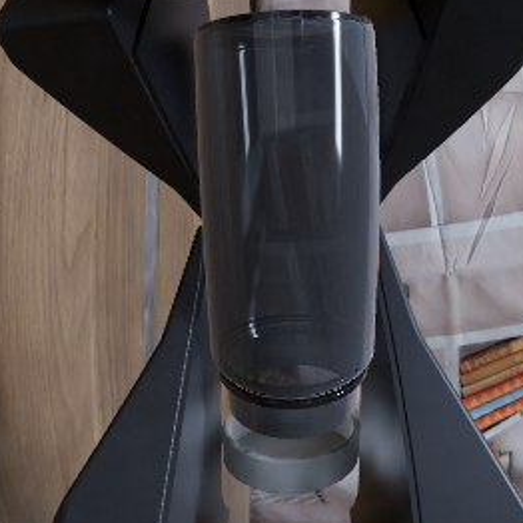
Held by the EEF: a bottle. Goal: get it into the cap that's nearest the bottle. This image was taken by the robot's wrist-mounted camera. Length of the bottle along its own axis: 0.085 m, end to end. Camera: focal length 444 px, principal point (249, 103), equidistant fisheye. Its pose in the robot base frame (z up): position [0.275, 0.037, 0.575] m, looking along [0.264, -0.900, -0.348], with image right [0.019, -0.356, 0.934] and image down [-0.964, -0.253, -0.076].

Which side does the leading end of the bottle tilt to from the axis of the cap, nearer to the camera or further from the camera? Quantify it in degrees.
further, 11°
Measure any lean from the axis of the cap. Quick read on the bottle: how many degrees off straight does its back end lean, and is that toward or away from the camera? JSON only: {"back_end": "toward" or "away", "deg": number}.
{"back_end": "toward", "deg": 11}
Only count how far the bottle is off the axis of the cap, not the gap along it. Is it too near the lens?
Yes
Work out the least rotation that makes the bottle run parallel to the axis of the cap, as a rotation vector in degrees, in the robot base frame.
[0, 3, -10]
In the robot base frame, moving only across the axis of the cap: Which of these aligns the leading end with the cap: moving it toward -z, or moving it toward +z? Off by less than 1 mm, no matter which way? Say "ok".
-z
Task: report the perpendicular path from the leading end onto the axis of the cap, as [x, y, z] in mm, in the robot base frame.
[0.5, -6.3, -2.2]
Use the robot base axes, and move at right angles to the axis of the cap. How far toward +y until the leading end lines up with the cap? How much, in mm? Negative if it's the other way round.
-6.3
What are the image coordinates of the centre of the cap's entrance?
(291, 424)
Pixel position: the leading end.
(292, 398)
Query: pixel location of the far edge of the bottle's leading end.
(292, 365)
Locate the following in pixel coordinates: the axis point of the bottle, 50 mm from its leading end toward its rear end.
(290, 199)
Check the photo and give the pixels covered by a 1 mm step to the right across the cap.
3.9
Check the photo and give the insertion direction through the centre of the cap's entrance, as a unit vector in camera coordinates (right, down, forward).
[0.02, 0.98, -0.19]
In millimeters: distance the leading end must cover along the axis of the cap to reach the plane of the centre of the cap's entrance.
11.6 mm
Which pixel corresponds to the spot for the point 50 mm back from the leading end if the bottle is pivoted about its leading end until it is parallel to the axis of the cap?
(290, 194)
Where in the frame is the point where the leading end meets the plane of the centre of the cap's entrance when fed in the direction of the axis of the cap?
(292, 436)
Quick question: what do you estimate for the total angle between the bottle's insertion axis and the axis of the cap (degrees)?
11°
